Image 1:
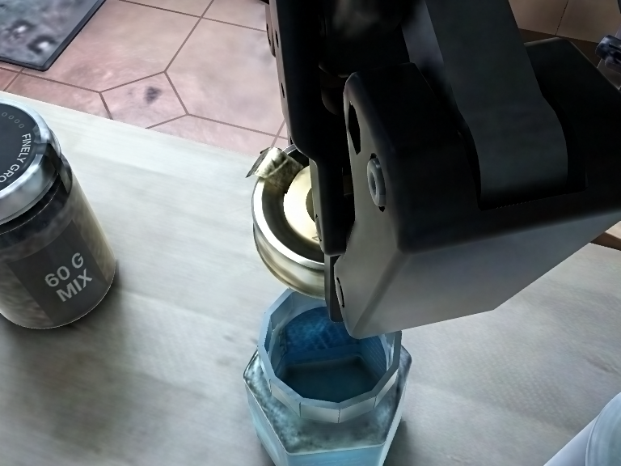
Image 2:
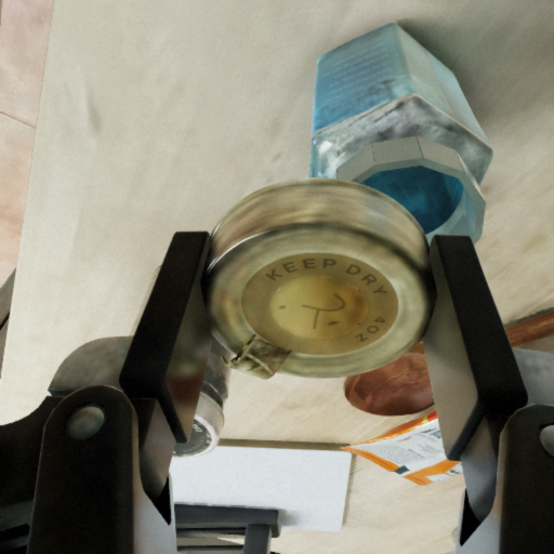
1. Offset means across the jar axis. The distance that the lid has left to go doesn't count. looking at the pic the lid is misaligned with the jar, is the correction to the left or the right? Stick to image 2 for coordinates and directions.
to the right

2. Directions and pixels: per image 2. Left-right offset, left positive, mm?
21.1 mm

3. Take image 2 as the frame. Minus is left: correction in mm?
21.1 mm

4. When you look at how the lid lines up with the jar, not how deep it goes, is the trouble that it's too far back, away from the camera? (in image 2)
No

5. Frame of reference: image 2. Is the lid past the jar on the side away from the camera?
No
